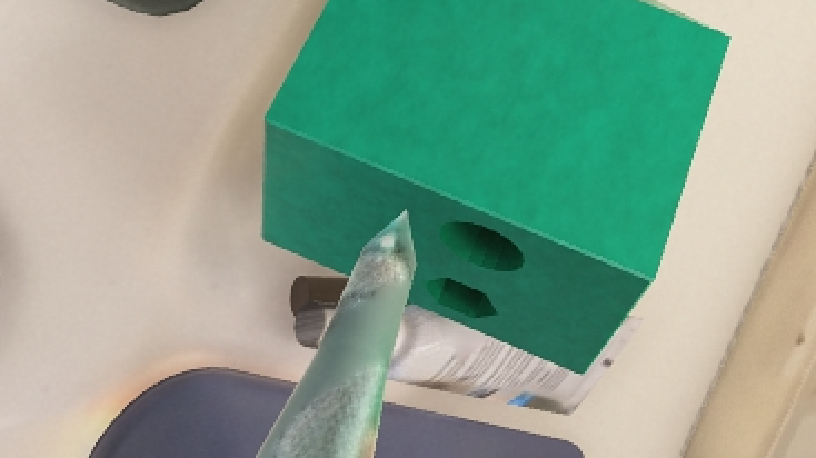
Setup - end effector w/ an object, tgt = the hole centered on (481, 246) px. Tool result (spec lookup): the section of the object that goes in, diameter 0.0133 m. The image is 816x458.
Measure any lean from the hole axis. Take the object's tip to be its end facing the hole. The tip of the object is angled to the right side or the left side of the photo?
It is angled to the left side.
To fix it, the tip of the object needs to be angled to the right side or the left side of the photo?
It needs to be angled to the right side.
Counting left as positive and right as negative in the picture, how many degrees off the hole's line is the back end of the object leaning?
-4°
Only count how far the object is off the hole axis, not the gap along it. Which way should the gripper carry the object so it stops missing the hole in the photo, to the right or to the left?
It should carry it to the right.
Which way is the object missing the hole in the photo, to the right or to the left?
It's missing it to the left.
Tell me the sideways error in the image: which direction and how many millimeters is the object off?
Left, 12.8 mm
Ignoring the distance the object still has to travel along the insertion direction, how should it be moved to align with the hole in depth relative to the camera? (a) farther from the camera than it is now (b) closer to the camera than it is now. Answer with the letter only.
a
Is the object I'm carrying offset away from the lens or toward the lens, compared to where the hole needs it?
It's offset toward the lens.
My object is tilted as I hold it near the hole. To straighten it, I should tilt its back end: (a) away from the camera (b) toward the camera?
a
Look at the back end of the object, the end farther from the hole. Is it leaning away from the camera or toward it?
Toward it
